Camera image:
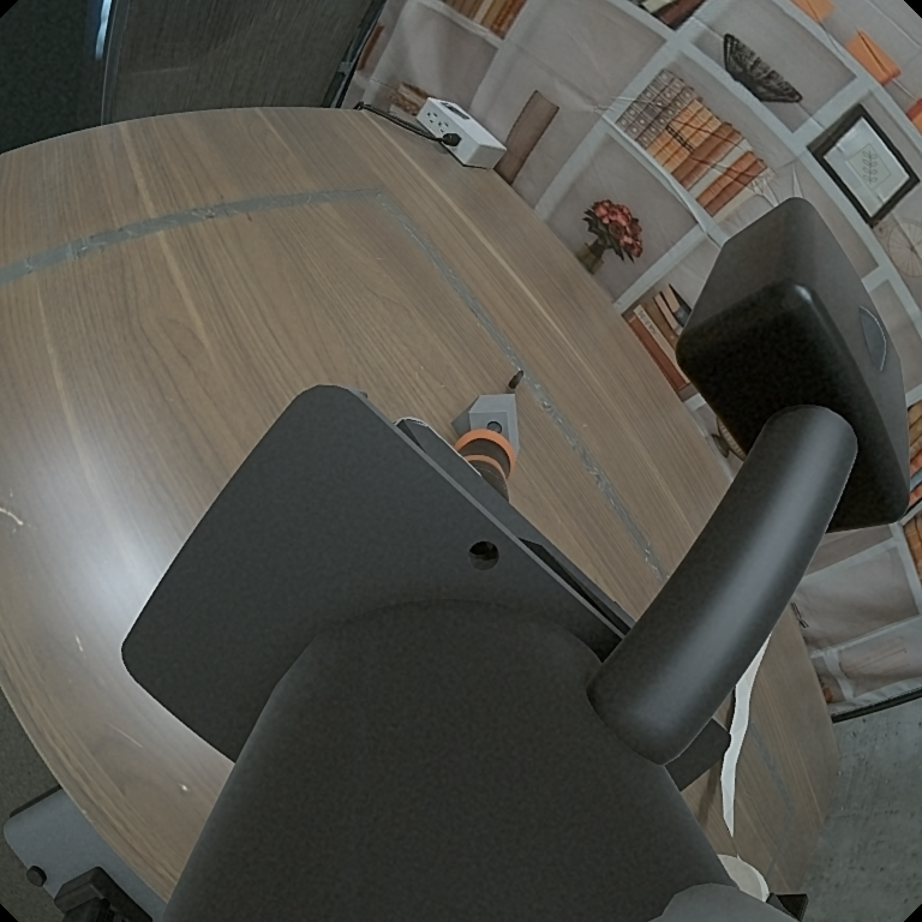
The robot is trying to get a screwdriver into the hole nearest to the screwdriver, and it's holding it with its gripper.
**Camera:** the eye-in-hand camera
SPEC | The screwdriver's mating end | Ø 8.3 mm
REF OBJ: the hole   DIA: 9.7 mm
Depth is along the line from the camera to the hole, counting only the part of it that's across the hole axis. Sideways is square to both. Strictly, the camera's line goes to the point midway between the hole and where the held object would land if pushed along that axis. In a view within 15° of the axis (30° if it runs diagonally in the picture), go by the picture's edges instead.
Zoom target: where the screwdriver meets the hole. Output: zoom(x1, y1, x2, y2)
zoom(430, 360, 560, 490)
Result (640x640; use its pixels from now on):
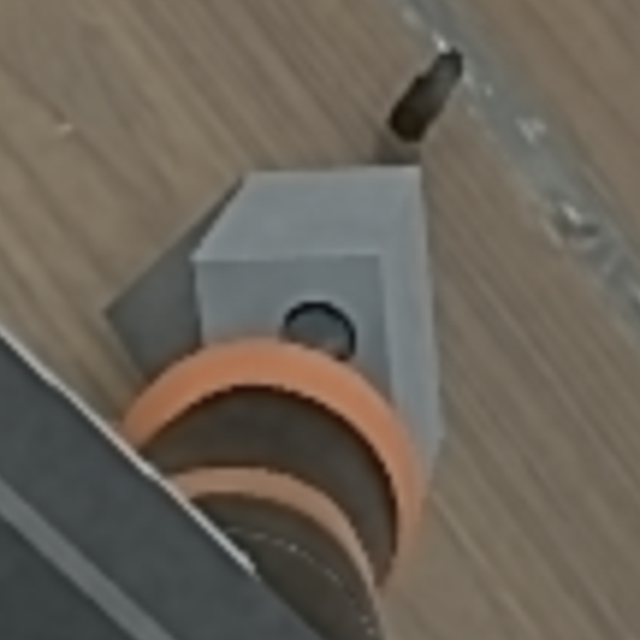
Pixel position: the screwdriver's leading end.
(318, 340)
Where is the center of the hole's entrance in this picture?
(317, 337)
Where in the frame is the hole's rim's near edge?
(333, 305)
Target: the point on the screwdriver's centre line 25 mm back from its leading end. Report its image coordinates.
(294, 407)
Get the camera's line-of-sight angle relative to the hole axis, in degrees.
24
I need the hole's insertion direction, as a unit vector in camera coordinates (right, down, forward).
[0.25, -0.44, 0.87]
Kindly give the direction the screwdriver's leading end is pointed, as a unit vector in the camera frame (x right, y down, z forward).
[0.18, -0.37, 0.91]
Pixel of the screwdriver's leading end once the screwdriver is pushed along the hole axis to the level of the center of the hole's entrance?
(319, 337)
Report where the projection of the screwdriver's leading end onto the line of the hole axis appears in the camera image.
(316, 340)
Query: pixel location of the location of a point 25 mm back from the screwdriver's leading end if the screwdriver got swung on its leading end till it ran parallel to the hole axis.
(279, 421)
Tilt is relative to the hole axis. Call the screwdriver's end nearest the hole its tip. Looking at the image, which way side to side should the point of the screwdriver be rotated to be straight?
Right
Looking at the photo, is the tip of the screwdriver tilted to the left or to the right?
To the left.
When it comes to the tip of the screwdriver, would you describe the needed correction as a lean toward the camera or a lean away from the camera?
Toward
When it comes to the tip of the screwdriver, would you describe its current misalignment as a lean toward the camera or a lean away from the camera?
Away
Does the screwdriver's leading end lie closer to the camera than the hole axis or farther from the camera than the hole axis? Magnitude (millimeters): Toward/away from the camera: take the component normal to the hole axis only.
0.1 mm closer
